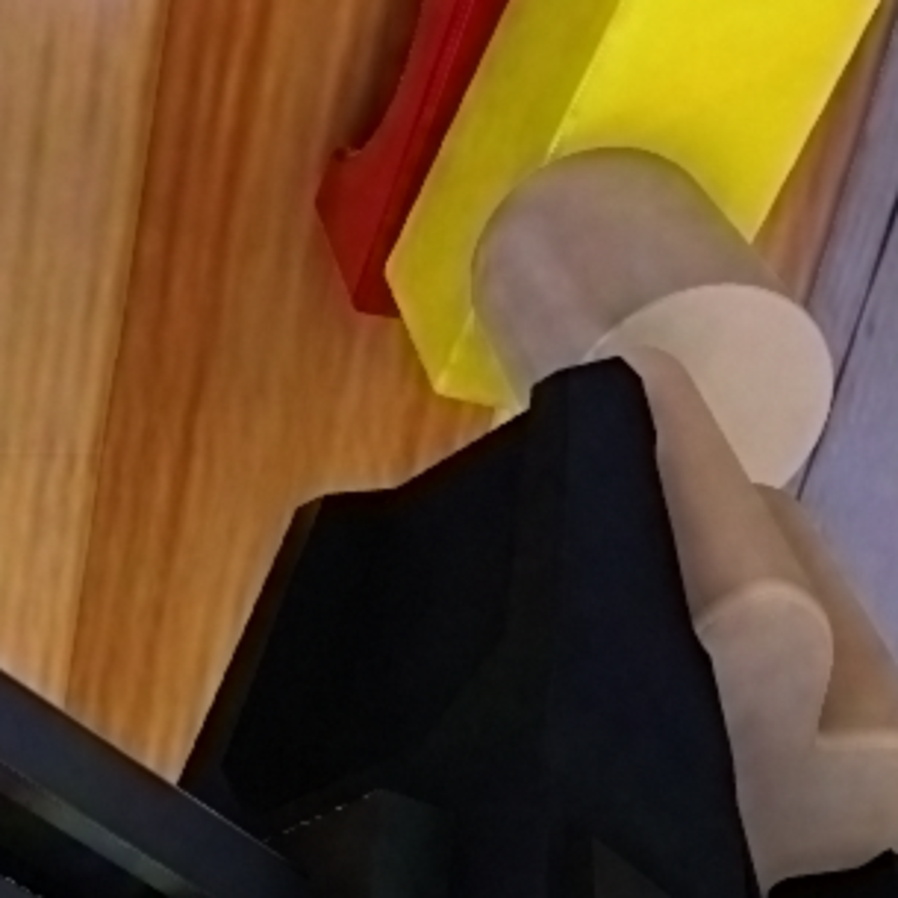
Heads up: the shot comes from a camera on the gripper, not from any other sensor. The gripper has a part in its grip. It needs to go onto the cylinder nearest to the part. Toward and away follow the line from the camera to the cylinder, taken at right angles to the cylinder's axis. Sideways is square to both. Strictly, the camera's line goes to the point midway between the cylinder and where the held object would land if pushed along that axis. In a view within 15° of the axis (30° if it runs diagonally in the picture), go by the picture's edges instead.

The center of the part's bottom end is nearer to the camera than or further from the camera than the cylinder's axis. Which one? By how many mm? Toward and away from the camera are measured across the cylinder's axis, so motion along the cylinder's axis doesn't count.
19.0 mm nearer
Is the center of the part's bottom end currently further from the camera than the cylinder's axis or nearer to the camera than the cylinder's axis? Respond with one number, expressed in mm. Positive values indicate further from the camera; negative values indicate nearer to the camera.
-19.0
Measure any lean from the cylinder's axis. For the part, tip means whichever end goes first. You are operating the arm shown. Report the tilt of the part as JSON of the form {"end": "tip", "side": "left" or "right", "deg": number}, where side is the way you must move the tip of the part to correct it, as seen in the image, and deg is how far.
{"end": "tip", "side": "left", "deg": 2.9}
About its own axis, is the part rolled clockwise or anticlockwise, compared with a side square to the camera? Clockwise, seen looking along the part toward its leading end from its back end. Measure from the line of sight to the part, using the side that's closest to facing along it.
anticlockwise
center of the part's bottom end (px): [599, 545]
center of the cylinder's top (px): [697, 418]
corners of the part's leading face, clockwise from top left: [342, 558], [646, 323], [832, 534], [556, 743]
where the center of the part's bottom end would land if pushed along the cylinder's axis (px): [497, 345]
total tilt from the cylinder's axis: 3.6°
